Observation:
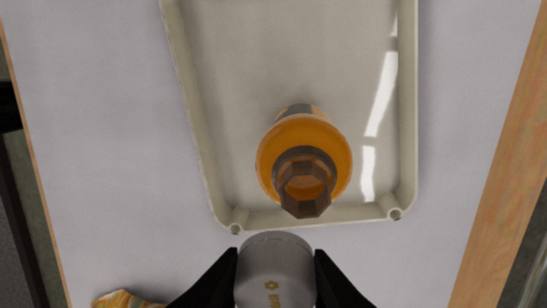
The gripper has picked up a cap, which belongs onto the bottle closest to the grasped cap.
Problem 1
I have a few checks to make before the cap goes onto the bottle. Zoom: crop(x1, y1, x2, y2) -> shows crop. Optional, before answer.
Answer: crop(190, 98, 400, 308)
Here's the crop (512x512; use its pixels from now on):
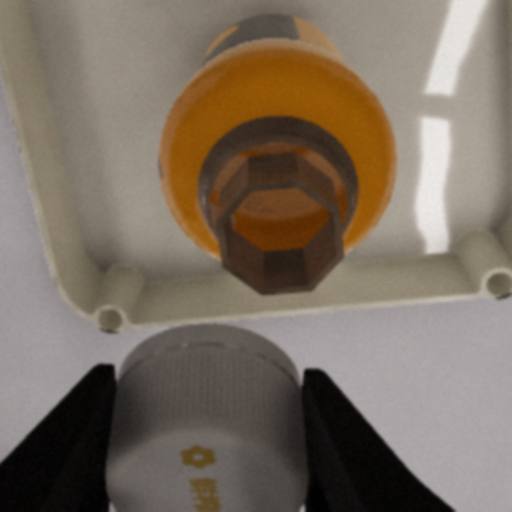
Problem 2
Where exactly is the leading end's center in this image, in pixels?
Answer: (208, 387)
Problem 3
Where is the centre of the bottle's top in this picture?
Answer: (280, 239)
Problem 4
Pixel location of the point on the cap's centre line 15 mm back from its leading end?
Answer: (206, 470)
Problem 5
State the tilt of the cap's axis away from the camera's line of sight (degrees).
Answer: 52°
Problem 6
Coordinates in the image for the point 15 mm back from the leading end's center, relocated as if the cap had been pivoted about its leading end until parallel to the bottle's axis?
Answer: (201, 454)
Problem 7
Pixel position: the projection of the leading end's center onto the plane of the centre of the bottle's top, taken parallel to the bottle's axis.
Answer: (217, 309)
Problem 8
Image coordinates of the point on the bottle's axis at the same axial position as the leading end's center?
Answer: (284, 308)
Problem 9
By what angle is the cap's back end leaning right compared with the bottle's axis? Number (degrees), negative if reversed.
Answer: +3
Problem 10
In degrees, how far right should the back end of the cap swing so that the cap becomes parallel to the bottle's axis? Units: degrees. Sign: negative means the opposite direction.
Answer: -3
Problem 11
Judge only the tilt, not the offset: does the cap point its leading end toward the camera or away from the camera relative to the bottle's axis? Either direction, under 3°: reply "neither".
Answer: toward
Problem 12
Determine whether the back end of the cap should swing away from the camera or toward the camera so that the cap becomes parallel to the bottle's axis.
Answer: toward
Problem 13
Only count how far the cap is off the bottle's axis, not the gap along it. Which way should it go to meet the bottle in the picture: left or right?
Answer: Right
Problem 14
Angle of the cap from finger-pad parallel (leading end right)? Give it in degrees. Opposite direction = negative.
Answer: 0
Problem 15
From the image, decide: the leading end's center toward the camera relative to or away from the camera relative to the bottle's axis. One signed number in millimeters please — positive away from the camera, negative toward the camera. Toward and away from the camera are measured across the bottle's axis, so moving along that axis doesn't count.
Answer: +16.3
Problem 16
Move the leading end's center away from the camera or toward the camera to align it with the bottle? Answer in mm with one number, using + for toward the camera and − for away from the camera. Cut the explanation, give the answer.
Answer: +16.3
